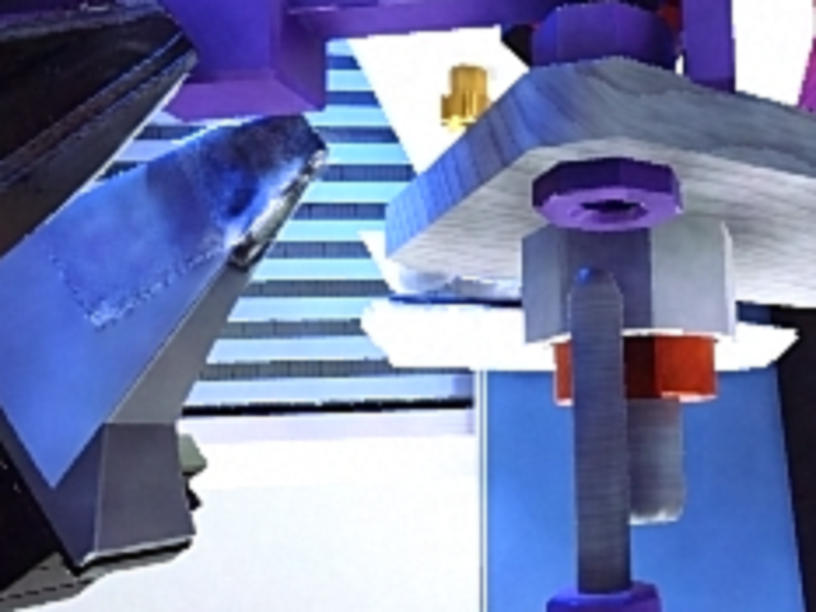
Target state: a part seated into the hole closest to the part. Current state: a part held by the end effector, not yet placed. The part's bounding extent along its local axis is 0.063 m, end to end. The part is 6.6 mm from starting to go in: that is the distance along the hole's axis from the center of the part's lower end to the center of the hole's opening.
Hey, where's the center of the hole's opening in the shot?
(608, 212)
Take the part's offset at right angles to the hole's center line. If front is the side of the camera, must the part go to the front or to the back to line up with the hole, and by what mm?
To the front, 4.5 mm.
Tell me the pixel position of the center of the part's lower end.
(594, 269)
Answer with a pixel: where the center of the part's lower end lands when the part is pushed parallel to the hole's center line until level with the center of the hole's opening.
(592, 222)
